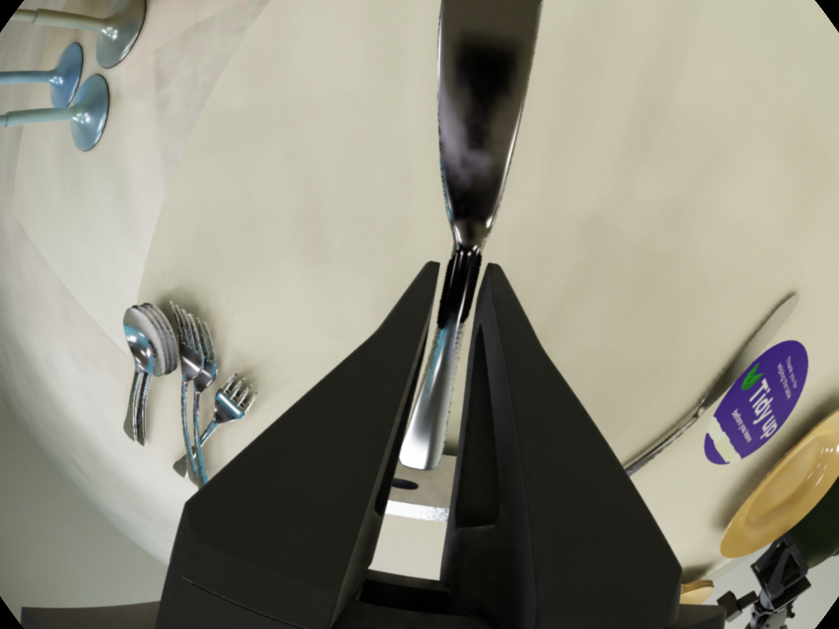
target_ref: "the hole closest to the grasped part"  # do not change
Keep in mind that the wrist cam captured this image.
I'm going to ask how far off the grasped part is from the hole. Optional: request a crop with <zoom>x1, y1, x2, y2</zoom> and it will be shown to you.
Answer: <zoom>320, 380, 490, 550</zoom>
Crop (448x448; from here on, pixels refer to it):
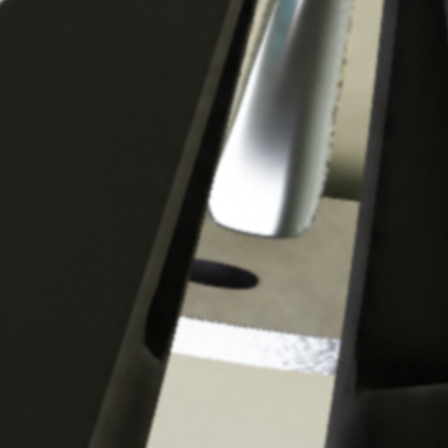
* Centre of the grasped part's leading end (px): (254, 232)
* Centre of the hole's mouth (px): (211, 273)
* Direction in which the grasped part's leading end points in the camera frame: [-0.11, 0.78, 0.62]
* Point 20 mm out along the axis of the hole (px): (218, 234)
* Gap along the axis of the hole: 32 mm
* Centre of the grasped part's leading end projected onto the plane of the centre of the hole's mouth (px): (238, 297)
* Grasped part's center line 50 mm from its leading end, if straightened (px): (294, 73)
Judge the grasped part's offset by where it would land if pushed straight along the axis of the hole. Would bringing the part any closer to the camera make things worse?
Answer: Yes
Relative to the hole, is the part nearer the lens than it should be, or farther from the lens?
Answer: Nearer
